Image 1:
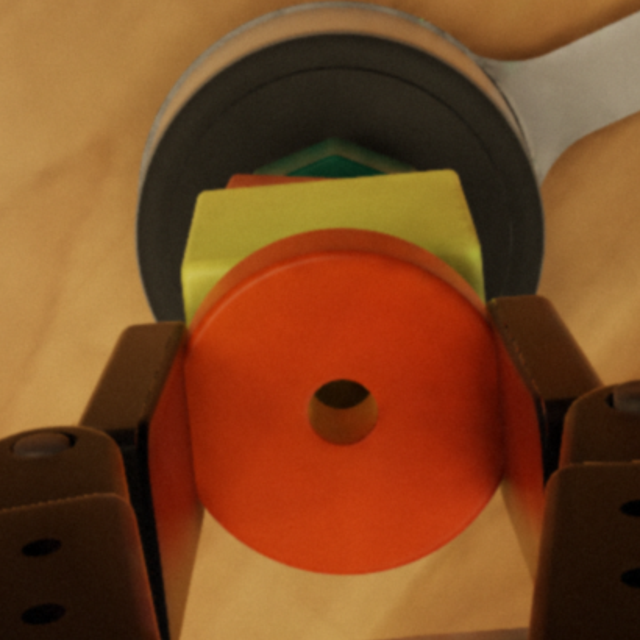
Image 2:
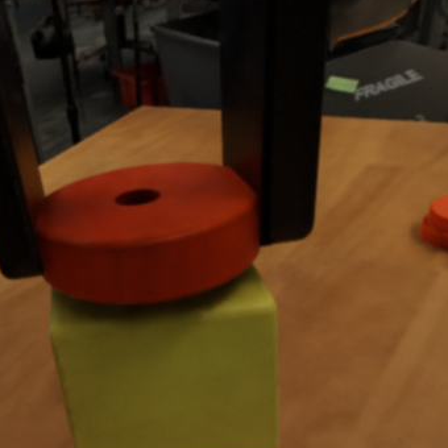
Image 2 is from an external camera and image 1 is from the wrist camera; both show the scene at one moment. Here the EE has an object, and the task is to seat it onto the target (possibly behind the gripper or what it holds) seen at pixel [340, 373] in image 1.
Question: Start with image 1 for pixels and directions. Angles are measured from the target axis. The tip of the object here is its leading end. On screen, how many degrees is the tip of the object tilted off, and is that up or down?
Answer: 8.1°, up
